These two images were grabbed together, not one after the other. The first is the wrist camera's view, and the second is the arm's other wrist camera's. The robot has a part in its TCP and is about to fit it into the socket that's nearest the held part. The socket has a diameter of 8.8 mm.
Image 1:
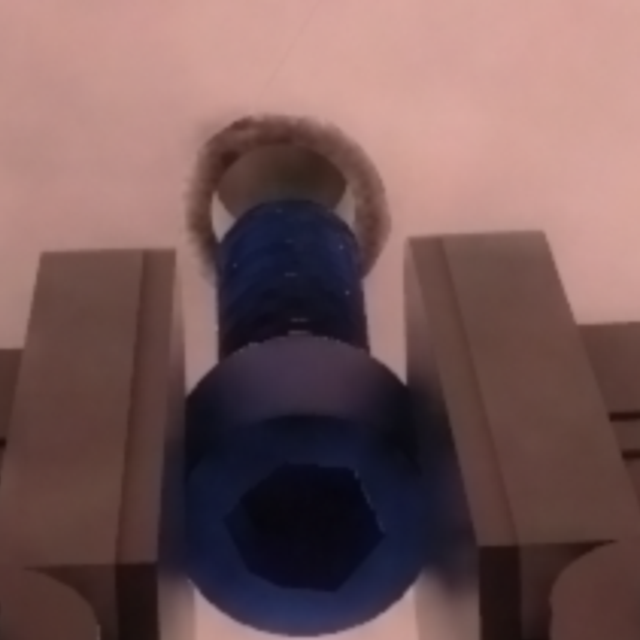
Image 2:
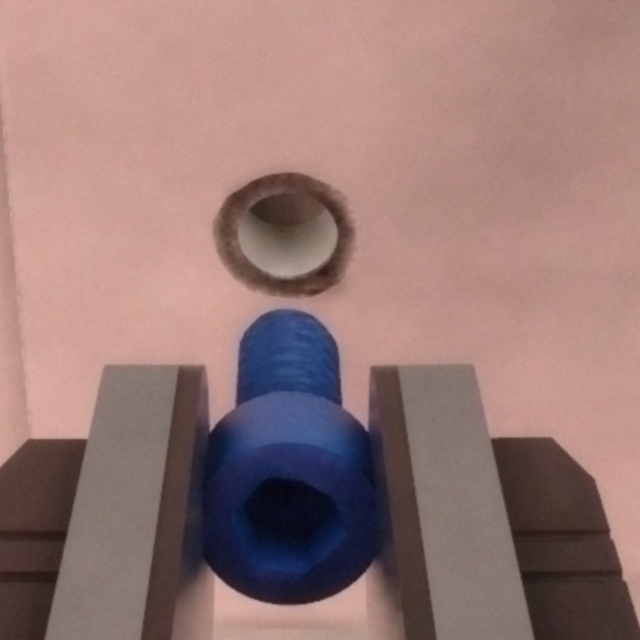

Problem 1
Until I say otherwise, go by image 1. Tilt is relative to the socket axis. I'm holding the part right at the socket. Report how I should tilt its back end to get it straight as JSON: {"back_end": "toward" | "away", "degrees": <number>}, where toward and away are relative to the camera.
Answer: {"back_end": "toward", "degrees": 10}

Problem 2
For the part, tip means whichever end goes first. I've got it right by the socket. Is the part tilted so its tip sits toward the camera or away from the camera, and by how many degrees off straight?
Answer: Tip toward the camera, 10°

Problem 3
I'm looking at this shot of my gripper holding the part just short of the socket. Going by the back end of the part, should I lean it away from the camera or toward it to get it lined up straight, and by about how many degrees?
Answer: Toward the camera, 10°

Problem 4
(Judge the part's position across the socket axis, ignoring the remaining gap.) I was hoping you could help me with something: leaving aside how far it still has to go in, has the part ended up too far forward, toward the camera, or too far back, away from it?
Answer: forward

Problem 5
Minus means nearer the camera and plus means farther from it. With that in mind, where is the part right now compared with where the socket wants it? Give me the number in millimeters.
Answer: -2.0 mm

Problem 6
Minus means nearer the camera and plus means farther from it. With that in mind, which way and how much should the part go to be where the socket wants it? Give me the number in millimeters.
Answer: +2.0 mm
